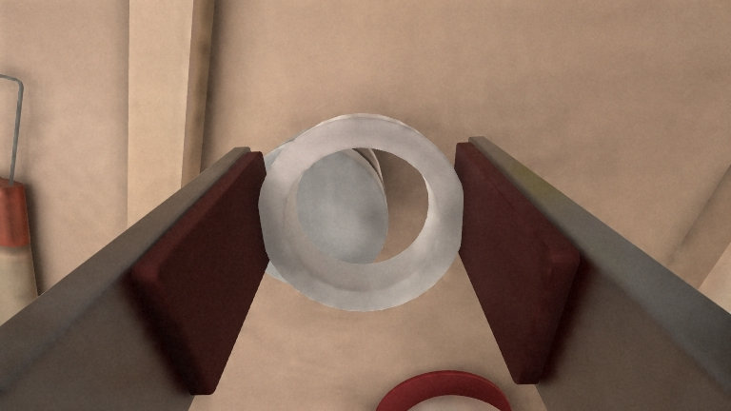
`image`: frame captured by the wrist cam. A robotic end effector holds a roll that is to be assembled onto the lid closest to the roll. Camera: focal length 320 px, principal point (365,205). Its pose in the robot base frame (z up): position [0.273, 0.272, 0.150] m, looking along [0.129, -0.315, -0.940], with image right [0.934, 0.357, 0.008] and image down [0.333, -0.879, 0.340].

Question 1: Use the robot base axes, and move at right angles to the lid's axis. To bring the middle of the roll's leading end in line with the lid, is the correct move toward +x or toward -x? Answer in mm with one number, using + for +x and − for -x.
-10.9
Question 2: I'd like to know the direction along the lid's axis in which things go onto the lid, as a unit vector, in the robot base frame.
[0.00, 0.00, -1.00]
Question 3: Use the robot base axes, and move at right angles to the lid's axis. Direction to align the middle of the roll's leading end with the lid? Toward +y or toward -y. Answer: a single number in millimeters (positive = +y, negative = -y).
-16.8
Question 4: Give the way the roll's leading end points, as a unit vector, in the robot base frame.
[0.01, 0.00, -1.00]
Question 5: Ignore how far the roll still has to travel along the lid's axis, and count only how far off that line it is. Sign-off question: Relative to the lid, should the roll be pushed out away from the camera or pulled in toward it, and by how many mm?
Out away from the camera, 15.3 mm
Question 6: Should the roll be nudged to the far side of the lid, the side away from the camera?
Yes
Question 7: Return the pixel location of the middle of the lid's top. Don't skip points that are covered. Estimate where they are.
(311,223)
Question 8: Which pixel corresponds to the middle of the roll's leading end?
(362,205)
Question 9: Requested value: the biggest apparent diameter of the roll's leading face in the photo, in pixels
178
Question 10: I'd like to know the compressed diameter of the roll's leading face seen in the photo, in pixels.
167
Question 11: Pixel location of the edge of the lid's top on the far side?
(297,288)
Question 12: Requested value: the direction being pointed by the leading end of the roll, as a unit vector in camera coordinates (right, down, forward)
[0.00, -0.34, 0.94]
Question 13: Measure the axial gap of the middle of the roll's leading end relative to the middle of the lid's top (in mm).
16.0
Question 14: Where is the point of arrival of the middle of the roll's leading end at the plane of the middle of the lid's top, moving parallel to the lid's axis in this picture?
(362,187)
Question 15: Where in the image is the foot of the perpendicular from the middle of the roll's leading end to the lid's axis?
(302,247)
